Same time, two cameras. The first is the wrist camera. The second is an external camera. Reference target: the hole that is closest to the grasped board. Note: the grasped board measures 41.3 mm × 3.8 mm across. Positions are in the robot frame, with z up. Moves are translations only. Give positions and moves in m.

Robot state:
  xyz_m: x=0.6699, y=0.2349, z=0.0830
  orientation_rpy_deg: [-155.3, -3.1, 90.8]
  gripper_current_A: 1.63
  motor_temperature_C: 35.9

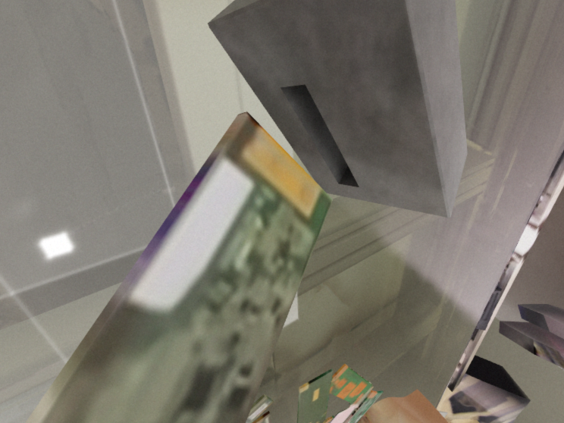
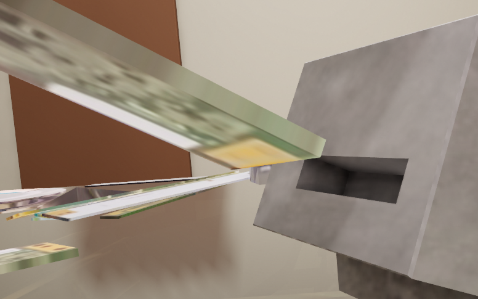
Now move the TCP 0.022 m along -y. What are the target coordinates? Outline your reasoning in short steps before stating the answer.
Now at x=0.6699, y=0.2349, z=0.0830
Move by x=0.0000, y=-0.0220, z=0.0000
x: 0.6699 + 0.0000 = 0.6699
y: 0.2349 - 0.0220 = 0.2129
z: 0.0830 + 0.0000 = 0.0830
Final answer: x=0.6699, y=0.2129, z=0.0830
